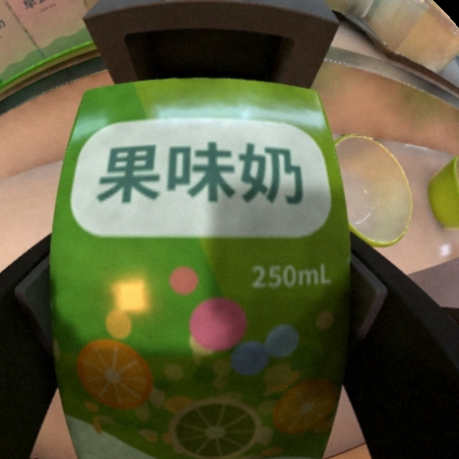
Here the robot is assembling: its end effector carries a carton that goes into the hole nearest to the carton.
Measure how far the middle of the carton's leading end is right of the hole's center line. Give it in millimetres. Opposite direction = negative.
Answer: 0.0
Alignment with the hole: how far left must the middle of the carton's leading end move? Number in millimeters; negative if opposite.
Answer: 0.0
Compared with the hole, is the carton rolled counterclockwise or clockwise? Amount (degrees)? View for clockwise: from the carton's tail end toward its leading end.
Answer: clockwise, 3°
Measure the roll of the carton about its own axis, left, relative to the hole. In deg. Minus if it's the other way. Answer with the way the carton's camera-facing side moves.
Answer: -3
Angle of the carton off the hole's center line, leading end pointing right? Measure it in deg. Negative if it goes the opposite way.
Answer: -5
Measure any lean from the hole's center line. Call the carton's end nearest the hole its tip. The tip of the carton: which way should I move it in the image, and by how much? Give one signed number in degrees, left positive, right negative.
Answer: -5°
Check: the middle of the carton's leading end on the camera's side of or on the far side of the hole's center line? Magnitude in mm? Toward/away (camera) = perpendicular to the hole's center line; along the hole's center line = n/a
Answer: camera's side, 6.3 mm
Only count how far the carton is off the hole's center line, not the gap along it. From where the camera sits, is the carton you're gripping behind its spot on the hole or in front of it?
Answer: In front
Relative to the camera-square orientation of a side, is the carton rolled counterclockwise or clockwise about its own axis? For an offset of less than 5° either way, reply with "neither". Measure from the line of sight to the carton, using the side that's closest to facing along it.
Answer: neither
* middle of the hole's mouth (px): x=208, y=68
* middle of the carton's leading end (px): x=201, y=121
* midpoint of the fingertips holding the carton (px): x=200, y=259
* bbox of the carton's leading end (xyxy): [83, 87, 319, 155]
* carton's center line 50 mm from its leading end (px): x=200, y=280
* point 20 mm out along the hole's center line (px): x=204, y=98
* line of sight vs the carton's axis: 52°
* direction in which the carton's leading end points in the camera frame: [0.01, -0.99, 0.15]
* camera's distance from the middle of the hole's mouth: 10.8 cm
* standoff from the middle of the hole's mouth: 36.5 mm
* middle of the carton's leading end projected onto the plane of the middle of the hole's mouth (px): x=210, y=57
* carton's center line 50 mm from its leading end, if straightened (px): x=183, y=279
